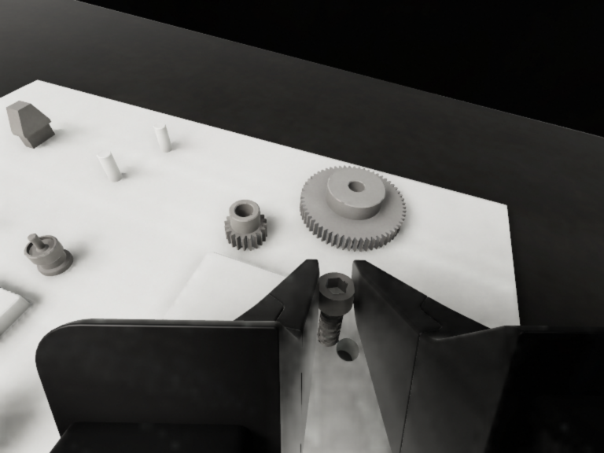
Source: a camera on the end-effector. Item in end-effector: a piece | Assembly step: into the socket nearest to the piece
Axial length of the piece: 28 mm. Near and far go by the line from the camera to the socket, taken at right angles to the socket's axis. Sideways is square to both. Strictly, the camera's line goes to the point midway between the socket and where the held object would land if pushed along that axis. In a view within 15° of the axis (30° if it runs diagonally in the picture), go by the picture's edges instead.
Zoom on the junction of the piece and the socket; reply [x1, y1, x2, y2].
[280, 270, 400, 390]
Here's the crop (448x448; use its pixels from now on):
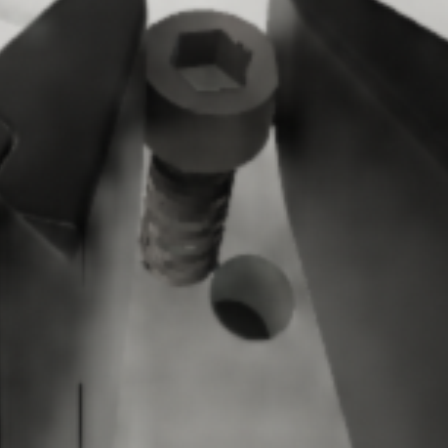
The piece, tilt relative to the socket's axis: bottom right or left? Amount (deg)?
6° right
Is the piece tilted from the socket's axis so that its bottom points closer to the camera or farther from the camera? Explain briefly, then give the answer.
Bottom at (178, 250)
20 mm back along its center line: (200, 120)
If it were straight, that would be at (206, 164)
The difference has a component of 39.4 px farther from the camera
At about 9.95 px/mm, that's 39.4 / 9.95 = 4.0 mm
Its rear end leans asin(4.0 / 20) = 12° that way, so its bottom points closer to the camera
Final answer: Closer
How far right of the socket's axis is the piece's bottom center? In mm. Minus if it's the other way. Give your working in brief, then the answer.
Bottom at (178, 250), socket at (252, 296)
Gap along the axis ≈ 9.4 mm
Pushed straight in, it lands at (167, 284)
Its miss has a component of 83.9 px left
Scale that way ≈ 9.58 px/mm
Offset = 83.9 / 9.58 = 8.8 mm
Final answer: -8.8
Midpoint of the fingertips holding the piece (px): (191, 17)
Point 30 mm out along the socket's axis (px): (311, 174)
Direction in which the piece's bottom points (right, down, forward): [-0.05, 0.80, 0.59]
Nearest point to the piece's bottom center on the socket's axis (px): (268, 263)
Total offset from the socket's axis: 9.3 mm
